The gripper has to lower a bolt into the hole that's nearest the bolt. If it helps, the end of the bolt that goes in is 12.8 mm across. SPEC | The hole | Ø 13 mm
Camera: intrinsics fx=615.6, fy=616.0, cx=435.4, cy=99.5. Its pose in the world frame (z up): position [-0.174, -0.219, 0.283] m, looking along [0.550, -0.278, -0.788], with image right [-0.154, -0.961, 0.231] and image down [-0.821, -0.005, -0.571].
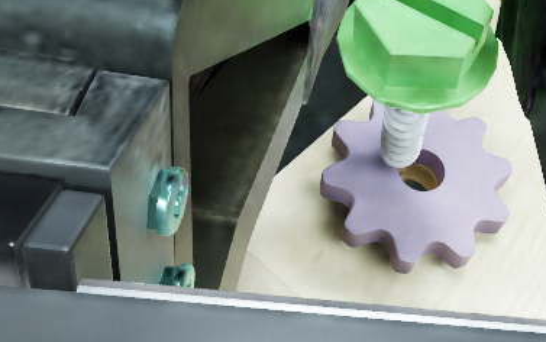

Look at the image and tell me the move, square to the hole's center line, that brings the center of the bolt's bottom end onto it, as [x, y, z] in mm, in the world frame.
[-4.3, -6.3, 0.0]
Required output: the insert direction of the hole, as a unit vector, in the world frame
[0.00, 0.00, -1.00]
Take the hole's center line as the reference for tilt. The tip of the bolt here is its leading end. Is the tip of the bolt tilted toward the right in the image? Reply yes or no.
yes
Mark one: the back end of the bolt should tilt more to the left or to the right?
right
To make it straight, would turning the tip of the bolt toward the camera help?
Yes
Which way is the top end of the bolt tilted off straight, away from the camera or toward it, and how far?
Toward the camera, 5 degrees
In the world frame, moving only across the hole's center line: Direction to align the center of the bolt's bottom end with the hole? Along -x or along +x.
-x
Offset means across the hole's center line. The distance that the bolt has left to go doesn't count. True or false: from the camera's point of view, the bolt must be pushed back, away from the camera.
False
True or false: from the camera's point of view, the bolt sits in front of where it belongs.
False
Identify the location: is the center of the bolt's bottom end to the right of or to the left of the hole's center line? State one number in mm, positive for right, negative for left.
-7.6
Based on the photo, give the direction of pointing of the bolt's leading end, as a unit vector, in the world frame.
[0.04, -0.11, -0.99]
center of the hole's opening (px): x=421, y=169
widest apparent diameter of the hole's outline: 48 px
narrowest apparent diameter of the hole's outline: 40 px
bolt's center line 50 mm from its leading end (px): x=419, y=38
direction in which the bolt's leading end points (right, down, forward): [-0.13, 0.53, 0.84]
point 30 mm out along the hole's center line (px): x=448, y=108
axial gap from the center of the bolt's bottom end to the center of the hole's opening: 2.9 mm
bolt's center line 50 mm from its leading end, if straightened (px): x=443, y=30
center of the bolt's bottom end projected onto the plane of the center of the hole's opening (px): x=397, y=156
